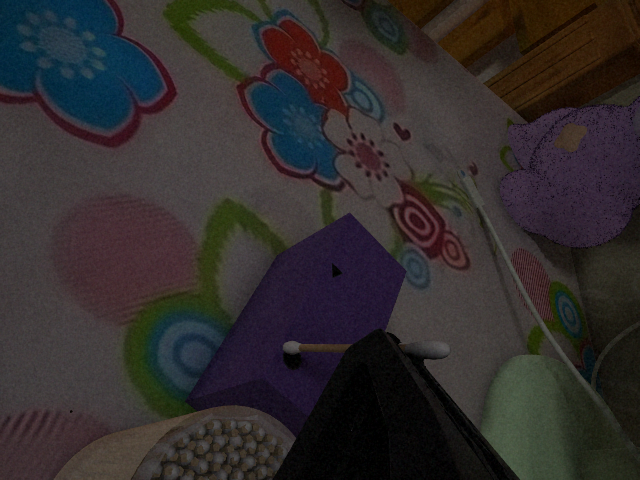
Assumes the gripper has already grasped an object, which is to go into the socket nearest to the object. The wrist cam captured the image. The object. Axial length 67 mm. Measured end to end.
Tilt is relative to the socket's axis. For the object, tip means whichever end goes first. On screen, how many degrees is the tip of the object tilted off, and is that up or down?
10°, up
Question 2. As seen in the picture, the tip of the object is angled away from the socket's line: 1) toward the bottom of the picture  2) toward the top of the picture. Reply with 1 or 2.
2
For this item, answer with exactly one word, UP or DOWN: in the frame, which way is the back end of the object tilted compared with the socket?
DOWN
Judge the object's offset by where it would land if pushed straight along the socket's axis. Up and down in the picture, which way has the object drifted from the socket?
Up
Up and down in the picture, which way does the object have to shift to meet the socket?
Down
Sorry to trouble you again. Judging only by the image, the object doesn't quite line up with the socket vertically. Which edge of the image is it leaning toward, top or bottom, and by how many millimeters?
Top, 4.0 mm
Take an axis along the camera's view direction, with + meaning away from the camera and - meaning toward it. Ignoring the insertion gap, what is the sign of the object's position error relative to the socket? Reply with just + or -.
-
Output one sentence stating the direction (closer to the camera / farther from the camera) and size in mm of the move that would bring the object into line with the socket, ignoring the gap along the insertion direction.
Move it 5.2 mm farther from the camera.
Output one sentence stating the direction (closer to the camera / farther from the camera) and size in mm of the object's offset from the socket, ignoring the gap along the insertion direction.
The object is 5.2 mm closer to the camera.
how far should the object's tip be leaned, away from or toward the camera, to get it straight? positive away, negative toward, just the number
-9°
